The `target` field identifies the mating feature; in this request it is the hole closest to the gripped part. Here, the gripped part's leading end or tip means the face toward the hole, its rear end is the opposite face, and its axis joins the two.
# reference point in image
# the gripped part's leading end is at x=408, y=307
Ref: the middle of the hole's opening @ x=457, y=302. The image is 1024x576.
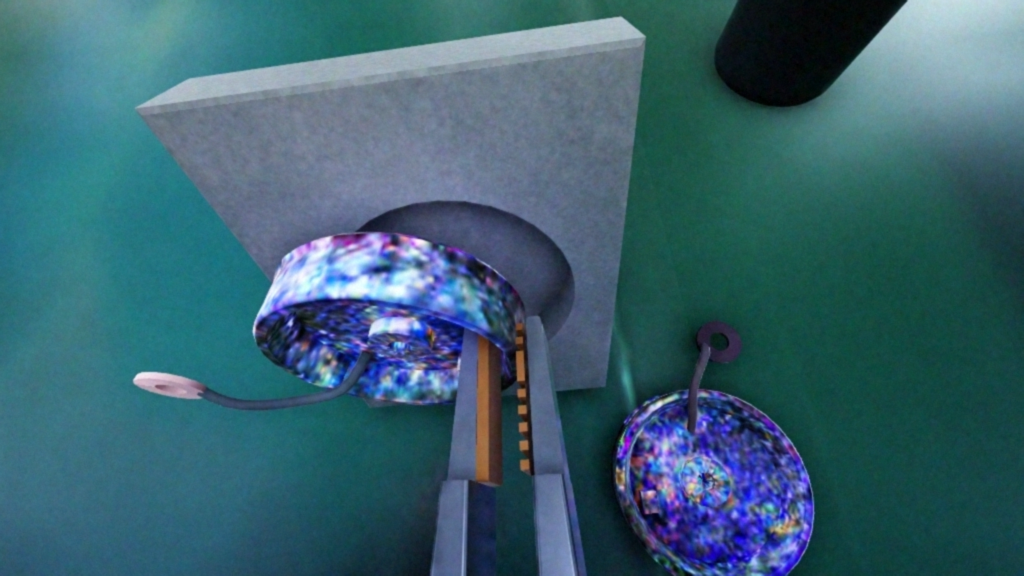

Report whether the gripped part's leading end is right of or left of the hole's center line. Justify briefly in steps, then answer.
Leading end at x=408, y=307, hole at x=457, y=302
Gap along the axis ≈ 6.3 mm
Pushed straight in, it lands at x=411, y=292
Its miss has a component of 47.2 px left
Scale that way ≈ 3.03 px/mm
Offset = 47.2 / 3.03 = 15.6 mm
So: left

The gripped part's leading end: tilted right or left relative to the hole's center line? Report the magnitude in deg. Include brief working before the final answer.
Leading end at x=408, y=307
20 mm back along its center line: x=395, y=366
If it were straight, that would be at x=397, y=359
The difference has a component of 1.1 px left
At about 3.63 px/mm, that's 1.1 / 3.63 = 0.3 mm
Its rear end leans asin(0.3 / 20) = 1° that way, so its leading end points right
So: right, 1°

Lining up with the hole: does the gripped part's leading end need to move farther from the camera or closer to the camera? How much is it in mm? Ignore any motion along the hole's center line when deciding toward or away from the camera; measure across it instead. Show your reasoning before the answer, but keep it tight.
Leading end at x=408, y=307, hole at x=457, y=302
Gap along the axis ≈ 6.3 mm
Pushed straight in, it lands at x=411, y=292
Its miss has a component of 3.0 px closer to the camera
Scale that way ≈ 2.04 px/mm
Offset = 3.0 / 2.04 = 1.5 mm
So: farther, 1.5 mm

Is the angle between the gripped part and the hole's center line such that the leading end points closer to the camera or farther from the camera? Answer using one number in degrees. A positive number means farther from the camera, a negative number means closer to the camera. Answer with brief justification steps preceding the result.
Leading end at x=408, y=307
20 mm back along its center line: x=395, y=366
If it were straight, that would be at x=397, y=359
The difference has a component of 7.7 px farther from the camera
At about 1.97 px/mm, that's 7.7 / 1.97 = 3.9 mm
Its rear end leans asin(3.9 / 20) = 11° that way, so its leading end points closer to the camera
So: -11

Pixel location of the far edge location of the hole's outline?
x=443, y=367

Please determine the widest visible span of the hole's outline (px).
242 px

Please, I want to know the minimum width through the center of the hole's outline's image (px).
166 px

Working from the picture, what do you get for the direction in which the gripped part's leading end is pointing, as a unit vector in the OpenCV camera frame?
[0.03, -0.82, 0.57]

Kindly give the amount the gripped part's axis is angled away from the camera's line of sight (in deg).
60°

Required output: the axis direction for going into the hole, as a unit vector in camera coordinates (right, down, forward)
[-0.03, -0.70, 0.71]
